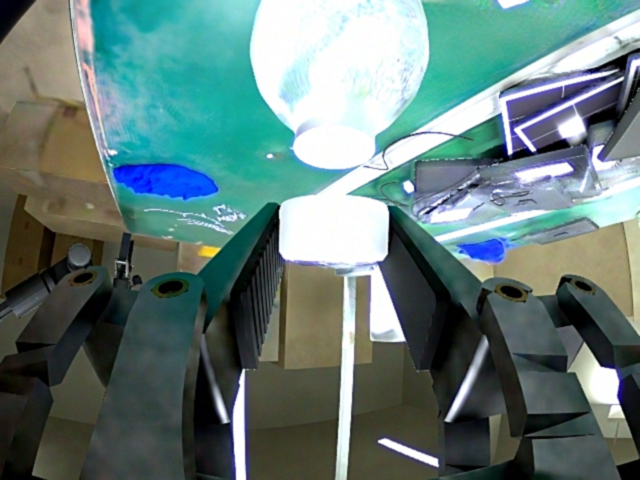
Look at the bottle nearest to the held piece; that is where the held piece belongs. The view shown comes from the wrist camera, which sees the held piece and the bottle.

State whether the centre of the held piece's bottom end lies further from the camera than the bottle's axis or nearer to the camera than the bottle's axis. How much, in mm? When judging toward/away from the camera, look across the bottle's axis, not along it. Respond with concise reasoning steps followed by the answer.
Leading end at (334, 208), bottle at (334, 149)
Gap along the axis ≈ 24.1 mm
Pushed straight on, it lands at (335, 146)
Its miss has a component of 3.6 px nearer to the camera
Scale that way ≈ 1.44 px/mm
Offset = 3.6 / 1.44 = 2.5 mm
Final answer: 2.5 mm nearer
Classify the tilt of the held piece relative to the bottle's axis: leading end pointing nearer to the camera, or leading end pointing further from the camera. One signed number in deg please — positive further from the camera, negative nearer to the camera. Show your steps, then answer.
If it were straight, the held piece would be seen about 69° from end-on
It's seen about 78° from end-on
Its tail end leans 78 - 69 = 9° further from the camera, so its leading end points nearer to the camera
Final answer: -9
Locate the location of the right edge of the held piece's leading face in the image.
(387, 209)
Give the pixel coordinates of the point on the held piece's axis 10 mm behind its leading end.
(333, 238)
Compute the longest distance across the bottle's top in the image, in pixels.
81
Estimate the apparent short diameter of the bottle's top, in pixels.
43
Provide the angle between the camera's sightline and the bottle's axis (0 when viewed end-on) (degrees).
58
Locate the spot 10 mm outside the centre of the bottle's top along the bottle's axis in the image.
(334, 173)
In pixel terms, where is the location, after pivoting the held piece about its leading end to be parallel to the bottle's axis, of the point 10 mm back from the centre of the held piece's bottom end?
(333, 237)
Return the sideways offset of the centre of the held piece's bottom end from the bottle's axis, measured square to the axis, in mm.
2.5
